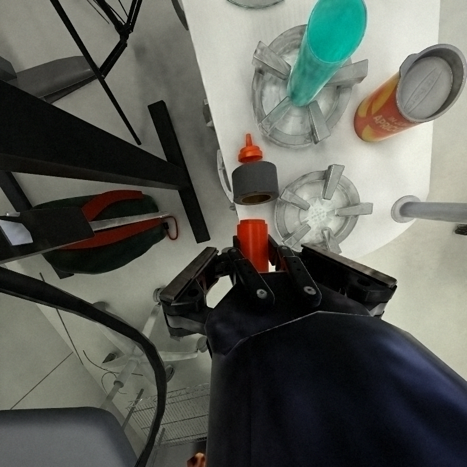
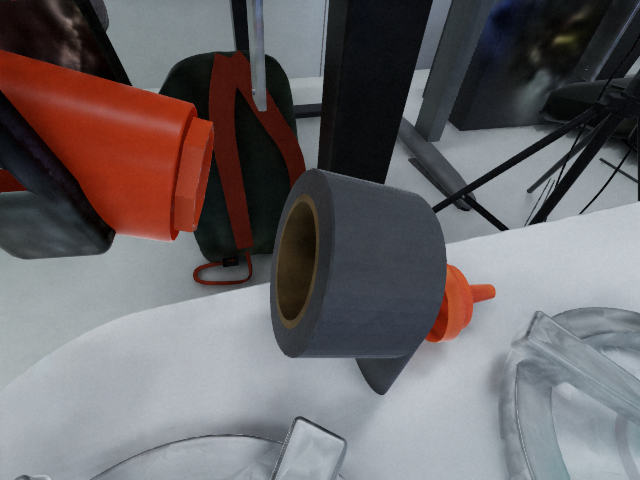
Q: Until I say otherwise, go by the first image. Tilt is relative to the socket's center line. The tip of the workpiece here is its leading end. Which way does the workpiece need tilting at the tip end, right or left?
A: Left

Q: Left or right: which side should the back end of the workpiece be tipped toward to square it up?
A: Right

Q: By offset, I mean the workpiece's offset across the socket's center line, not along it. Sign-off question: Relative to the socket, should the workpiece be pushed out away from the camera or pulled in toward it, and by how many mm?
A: Out away from the camera, 18.0 mm

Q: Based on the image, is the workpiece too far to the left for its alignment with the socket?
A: Yes

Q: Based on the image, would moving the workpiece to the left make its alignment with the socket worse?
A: Yes

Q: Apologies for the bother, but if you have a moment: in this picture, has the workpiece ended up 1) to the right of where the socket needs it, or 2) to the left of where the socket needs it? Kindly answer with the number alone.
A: 2
